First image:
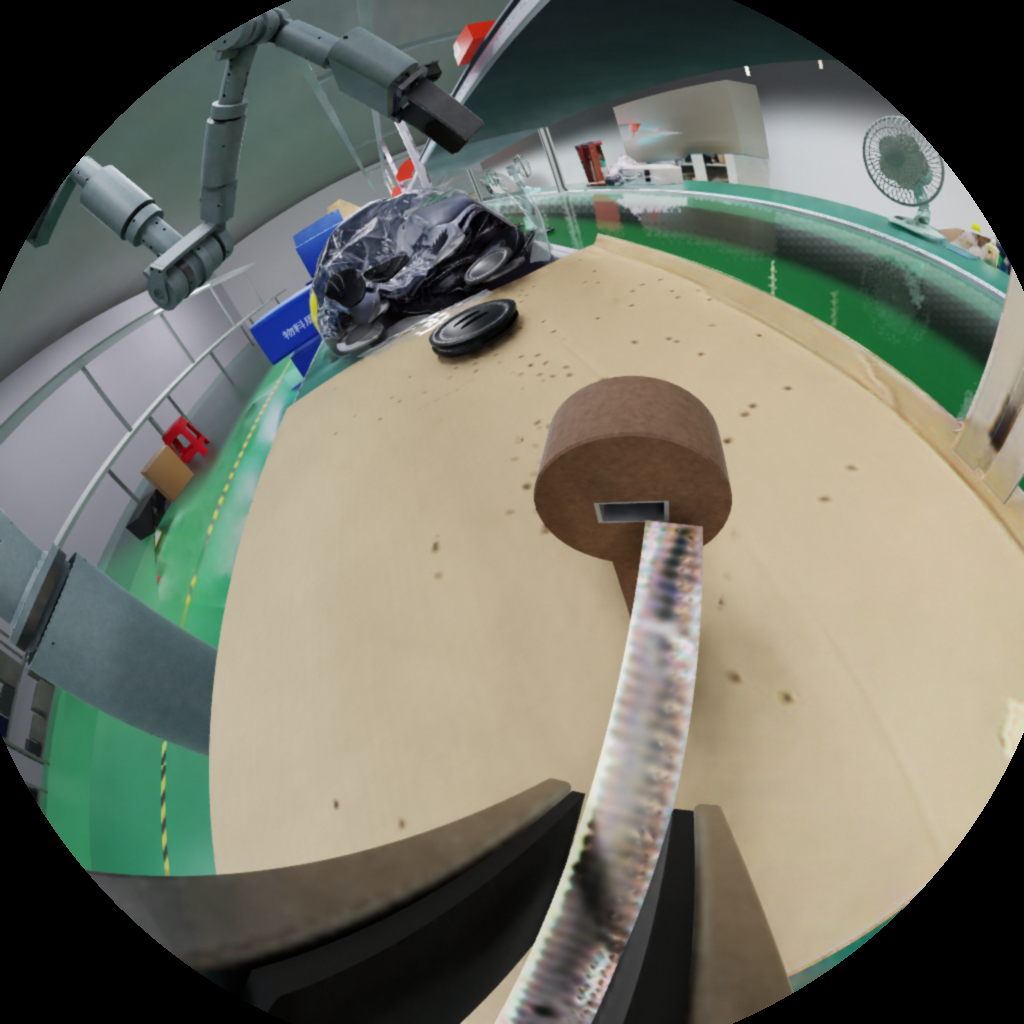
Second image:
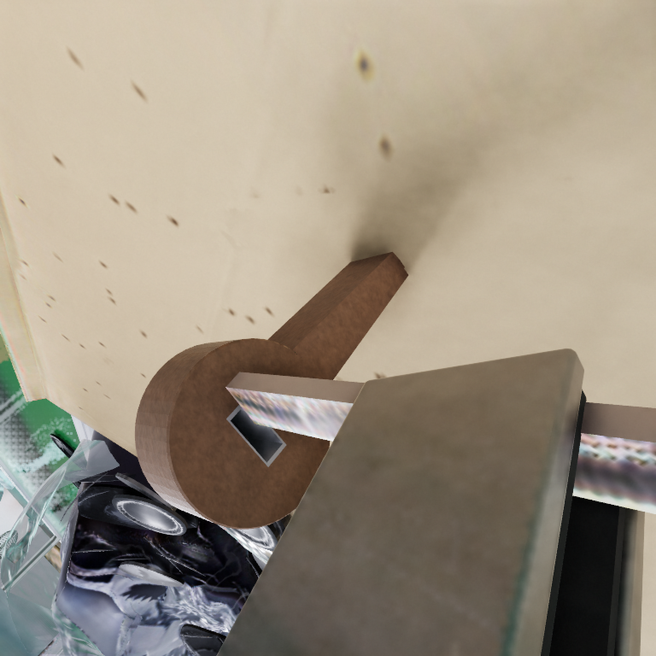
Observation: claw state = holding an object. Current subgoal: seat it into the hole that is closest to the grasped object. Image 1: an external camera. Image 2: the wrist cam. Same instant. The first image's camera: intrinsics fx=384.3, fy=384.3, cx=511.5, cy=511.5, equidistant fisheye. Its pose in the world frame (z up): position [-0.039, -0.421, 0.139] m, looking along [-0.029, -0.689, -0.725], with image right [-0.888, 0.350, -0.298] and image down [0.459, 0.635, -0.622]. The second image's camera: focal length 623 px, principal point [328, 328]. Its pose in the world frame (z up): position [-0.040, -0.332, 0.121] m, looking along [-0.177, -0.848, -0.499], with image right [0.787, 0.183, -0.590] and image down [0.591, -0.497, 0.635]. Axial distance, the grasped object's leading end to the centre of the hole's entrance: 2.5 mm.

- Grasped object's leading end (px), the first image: [674, 527]
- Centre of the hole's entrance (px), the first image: [632, 512]
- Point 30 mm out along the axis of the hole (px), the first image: [621, 651]
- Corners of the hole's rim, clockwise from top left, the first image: [598, 504], [664, 502], [664, 520], [602, 521]
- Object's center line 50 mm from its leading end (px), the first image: [633, 785]
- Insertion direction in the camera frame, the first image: [0.22, -0.78, 0.58]
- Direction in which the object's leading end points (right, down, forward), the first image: [0.30, -0.77, 0.56]
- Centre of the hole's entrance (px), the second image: [257, 432]
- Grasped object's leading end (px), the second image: [245, 397]
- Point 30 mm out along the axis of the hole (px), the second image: [339, 442]
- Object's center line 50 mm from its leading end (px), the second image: [413, 426]
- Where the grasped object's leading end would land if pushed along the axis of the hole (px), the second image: [239, 397]
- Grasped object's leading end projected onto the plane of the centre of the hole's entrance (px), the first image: [674, 517]
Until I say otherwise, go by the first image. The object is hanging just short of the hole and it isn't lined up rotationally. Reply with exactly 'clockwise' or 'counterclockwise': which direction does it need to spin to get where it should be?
clockwise
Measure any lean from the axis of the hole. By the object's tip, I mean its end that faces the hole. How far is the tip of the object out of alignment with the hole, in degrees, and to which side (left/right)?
5 degrees, right
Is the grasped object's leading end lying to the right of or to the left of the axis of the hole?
Right
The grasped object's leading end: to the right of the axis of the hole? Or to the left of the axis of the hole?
Right
